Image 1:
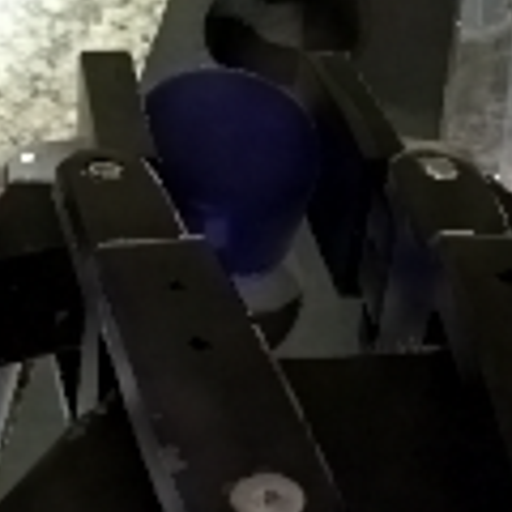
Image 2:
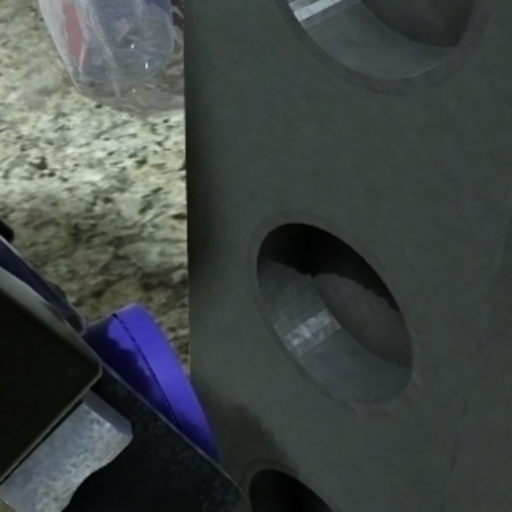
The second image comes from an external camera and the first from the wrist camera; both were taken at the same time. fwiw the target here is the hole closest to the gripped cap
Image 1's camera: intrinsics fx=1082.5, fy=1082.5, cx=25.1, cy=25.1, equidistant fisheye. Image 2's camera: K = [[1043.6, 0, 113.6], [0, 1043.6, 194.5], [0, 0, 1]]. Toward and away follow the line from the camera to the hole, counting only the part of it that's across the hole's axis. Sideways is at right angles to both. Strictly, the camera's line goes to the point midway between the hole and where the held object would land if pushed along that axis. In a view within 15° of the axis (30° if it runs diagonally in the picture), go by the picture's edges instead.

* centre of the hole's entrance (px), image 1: [208, 291]
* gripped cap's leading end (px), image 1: [205, 214]
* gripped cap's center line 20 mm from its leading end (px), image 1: [228, 130]
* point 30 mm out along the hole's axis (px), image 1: [183, 205]
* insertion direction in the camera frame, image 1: [0.27, 0.66, 0.70]
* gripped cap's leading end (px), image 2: [175, 386]
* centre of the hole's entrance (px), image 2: [329, 315]
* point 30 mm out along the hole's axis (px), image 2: [198, 405]
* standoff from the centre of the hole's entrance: 31.1 mm
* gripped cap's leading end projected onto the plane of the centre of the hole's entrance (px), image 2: [311, 295]
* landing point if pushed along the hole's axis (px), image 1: [228, 303]

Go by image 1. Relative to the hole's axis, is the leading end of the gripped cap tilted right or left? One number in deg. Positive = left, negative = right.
18

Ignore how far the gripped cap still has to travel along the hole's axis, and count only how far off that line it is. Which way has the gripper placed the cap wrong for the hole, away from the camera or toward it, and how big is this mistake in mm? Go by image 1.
Toward the camera, 3.5 mm.

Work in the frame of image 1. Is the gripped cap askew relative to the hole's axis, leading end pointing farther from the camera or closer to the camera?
closer

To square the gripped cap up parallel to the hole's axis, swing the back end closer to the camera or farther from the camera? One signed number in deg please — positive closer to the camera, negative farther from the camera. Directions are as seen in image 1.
2
